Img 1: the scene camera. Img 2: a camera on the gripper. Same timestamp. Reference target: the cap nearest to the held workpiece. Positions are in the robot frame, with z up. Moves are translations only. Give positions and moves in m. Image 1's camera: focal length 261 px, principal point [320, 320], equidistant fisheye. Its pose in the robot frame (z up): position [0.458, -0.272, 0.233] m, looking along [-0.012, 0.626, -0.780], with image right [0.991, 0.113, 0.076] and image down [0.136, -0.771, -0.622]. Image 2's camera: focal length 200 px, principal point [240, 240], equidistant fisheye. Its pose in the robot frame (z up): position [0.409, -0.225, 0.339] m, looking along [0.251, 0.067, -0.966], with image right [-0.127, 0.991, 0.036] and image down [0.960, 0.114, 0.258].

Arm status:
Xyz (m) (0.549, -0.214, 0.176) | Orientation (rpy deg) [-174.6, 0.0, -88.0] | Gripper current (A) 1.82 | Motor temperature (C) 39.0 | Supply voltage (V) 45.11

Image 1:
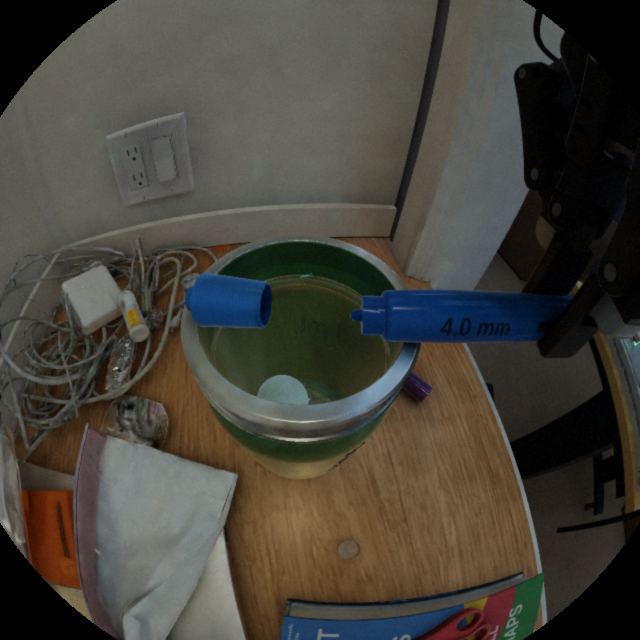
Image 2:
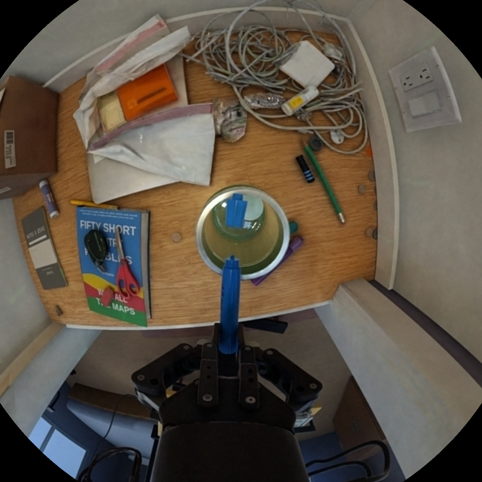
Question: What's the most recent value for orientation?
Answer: [-174.6, 0.0, -88.0]
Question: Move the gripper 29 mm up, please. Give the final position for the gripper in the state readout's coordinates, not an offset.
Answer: (0.549, -0.214, 0.205)
